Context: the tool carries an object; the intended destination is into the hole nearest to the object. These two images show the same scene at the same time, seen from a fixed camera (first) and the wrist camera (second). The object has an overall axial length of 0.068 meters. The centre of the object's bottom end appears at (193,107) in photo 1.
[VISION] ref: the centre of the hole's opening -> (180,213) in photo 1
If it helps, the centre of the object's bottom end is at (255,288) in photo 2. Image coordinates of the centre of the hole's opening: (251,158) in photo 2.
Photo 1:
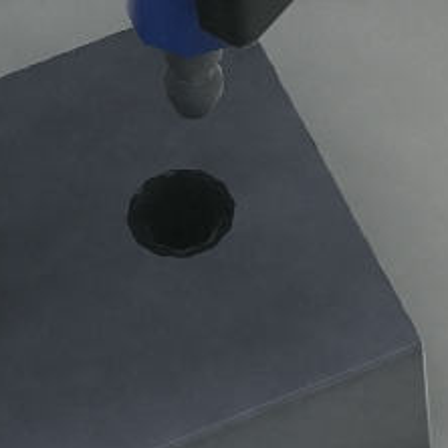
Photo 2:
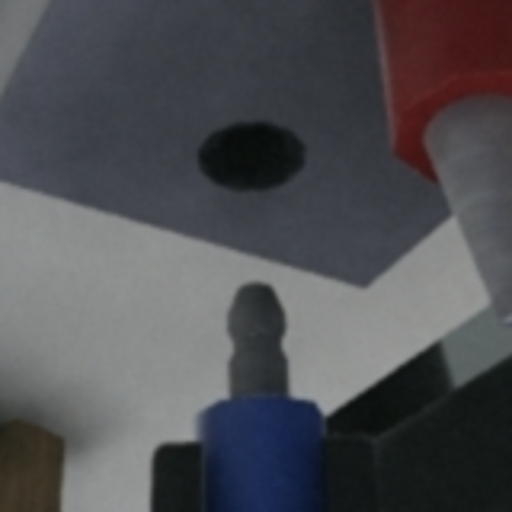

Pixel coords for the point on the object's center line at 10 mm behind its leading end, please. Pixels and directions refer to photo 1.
(192,55)

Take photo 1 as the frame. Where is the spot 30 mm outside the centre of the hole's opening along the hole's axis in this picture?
(155,82)

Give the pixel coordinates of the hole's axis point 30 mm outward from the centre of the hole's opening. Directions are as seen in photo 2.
(260,343)

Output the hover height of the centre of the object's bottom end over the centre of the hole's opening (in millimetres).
18.0

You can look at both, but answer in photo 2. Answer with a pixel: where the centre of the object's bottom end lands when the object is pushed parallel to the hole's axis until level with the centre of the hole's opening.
(250,184)

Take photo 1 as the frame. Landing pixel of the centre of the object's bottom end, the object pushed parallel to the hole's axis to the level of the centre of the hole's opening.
(207,185)

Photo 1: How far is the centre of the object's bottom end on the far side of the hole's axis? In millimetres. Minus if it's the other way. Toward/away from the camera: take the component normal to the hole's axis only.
3.9

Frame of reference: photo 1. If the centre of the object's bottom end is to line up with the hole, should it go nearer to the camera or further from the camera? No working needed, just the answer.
Nearer

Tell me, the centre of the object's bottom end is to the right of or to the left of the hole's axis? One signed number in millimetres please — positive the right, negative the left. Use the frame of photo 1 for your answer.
4.4

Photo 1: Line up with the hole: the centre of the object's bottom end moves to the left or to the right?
Left

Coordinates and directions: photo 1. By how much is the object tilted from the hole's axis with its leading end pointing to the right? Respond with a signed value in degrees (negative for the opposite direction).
-6.0

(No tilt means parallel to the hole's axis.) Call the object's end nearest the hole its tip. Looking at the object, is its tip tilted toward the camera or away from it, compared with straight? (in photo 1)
toward
